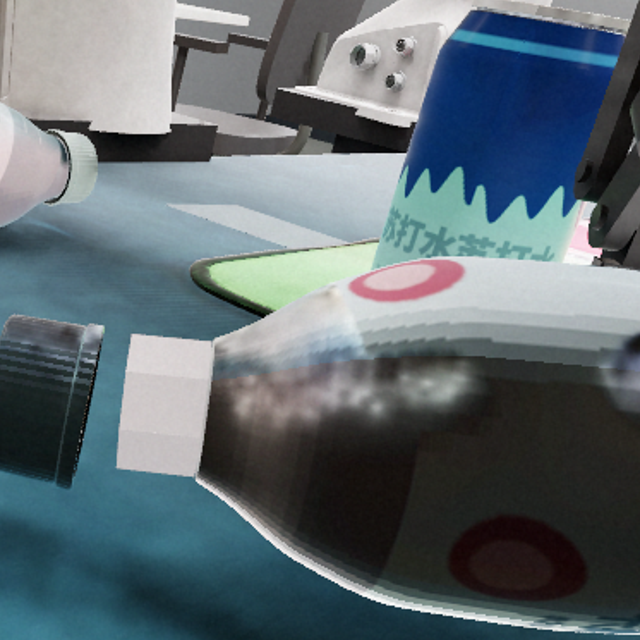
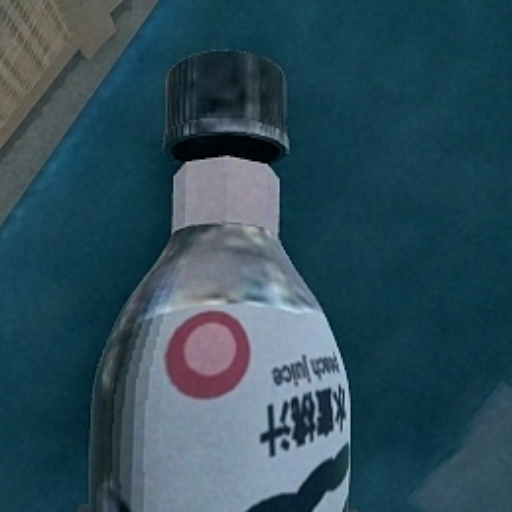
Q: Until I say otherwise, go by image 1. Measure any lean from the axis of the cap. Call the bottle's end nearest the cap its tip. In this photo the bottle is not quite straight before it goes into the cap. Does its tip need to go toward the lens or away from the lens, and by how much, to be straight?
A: Toward the lens, 2.8°

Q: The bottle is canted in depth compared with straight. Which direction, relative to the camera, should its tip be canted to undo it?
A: Toward the camera

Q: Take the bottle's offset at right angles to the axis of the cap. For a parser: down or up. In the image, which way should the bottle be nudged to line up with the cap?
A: down

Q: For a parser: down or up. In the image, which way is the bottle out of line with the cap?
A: up

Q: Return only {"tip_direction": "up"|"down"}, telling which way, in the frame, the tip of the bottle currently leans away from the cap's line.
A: {"tip_direction": "down"}
